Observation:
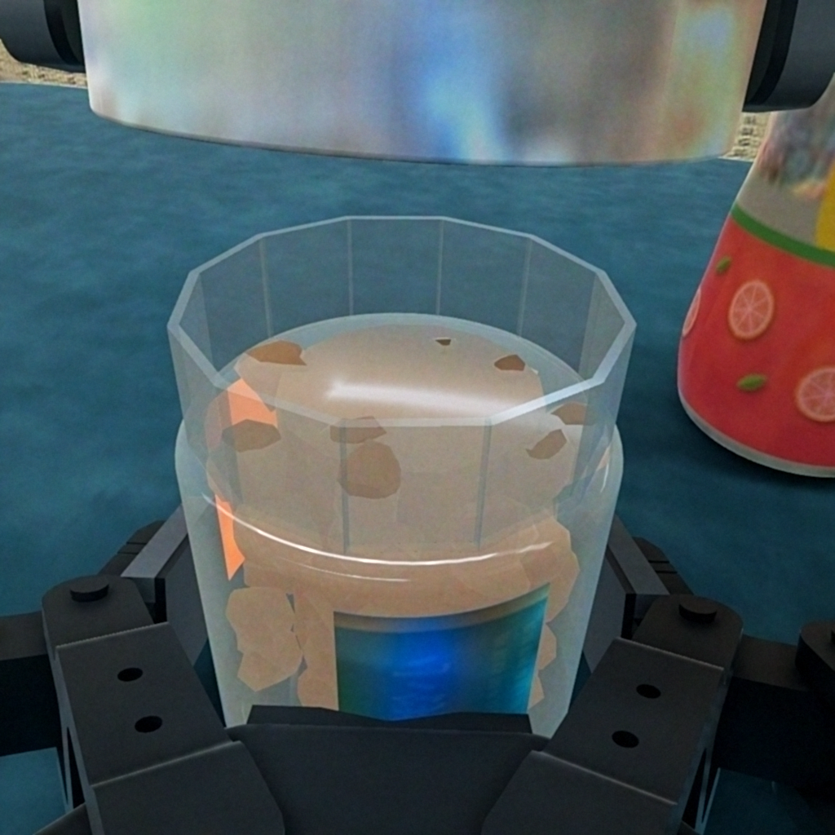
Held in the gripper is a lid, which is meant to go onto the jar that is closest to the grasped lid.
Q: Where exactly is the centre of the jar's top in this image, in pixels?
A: (405, 294)
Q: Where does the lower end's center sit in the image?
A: (415, 119)
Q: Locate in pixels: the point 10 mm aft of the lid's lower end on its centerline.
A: (420, 20)
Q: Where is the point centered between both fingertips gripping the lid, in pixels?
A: (416, 83)
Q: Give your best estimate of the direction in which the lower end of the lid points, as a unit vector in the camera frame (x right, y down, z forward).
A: [-0.06, 0.90, 0.44]
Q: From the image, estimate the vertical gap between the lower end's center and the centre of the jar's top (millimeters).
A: 23.6 mm
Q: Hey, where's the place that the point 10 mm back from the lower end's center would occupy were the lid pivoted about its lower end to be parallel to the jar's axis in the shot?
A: (418, 20)
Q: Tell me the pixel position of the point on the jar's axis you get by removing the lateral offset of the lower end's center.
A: (410, 110)
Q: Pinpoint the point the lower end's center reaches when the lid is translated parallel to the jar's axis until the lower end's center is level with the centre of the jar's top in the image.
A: (408, 308)
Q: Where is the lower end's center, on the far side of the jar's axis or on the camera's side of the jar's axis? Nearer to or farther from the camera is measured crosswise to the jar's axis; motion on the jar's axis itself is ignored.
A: Camera's side
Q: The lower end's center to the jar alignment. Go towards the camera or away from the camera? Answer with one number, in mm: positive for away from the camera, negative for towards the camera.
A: 4.1
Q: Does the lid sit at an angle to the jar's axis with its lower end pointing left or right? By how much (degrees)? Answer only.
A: Left, 1°
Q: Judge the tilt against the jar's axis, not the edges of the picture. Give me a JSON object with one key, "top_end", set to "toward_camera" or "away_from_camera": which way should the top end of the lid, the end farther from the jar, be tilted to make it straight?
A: {"top_end": "toward_camera"}
